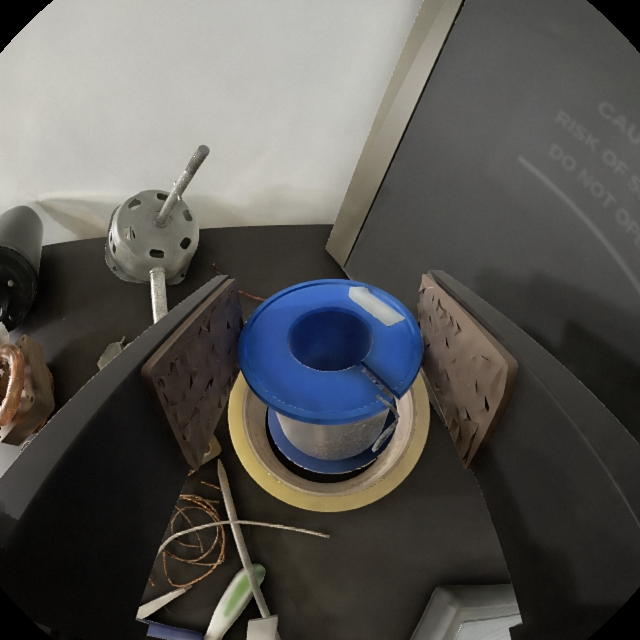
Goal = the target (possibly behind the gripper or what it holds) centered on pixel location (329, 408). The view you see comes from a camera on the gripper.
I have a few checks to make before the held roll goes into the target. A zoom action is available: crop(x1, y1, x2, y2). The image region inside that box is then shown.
crop(170, 230, 470, 530)
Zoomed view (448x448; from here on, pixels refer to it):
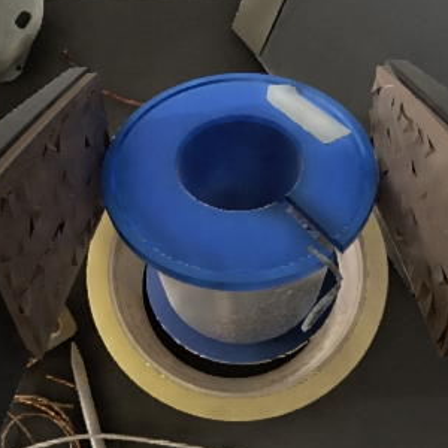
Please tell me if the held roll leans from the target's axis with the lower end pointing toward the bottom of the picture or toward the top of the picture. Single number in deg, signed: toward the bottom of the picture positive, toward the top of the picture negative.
19
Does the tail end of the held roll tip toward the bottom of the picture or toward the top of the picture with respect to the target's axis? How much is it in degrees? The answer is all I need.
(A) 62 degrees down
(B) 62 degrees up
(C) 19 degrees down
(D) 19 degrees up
D
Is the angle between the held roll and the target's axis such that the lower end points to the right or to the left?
right
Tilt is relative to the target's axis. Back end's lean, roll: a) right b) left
b
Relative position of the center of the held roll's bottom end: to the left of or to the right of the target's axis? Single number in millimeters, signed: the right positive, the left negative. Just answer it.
0.8
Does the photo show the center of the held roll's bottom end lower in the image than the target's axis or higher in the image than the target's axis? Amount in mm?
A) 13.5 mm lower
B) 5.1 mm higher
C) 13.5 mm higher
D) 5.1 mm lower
D
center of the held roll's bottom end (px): (243, 272)
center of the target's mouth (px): (238, 266)
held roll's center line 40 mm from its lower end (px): (239, 172)
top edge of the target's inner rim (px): (236, 150)
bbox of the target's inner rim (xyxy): [112, 150, 362, 392]
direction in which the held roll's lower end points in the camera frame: [0.05, 0.71, 0.70]
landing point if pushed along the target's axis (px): (240, 282)
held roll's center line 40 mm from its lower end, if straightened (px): (249, 239)
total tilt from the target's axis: 19 degrees
